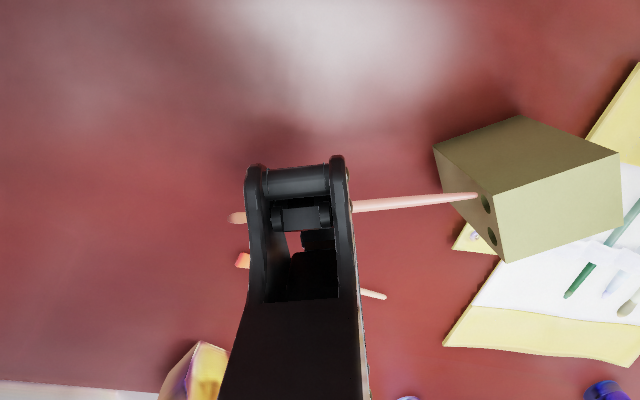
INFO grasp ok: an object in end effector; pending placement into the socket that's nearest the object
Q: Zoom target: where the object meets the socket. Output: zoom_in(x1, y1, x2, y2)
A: zoom_in(410, 140, 520, 250)
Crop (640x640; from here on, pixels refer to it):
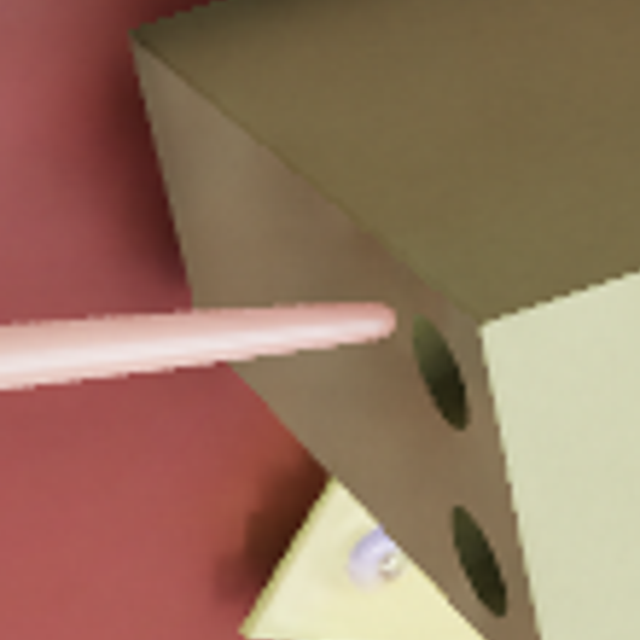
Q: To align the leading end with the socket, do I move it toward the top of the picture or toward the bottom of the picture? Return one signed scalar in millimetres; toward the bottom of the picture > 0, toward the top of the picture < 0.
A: 4.8
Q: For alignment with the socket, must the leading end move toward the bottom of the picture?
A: Yes
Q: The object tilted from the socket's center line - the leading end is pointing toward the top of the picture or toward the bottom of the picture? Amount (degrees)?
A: Down, 14°
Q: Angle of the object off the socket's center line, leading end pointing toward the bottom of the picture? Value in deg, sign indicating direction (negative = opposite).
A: 14
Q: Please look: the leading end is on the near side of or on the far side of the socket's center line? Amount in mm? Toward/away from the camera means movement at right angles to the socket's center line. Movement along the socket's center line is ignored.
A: Far side, 1.6 mm
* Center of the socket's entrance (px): (439,372)
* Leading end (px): (390,318)
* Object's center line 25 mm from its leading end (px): (41,353)
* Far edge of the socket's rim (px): (422,377)
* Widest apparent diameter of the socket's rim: 122 px
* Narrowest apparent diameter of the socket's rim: 37 px
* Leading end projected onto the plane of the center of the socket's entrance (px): (409,312)
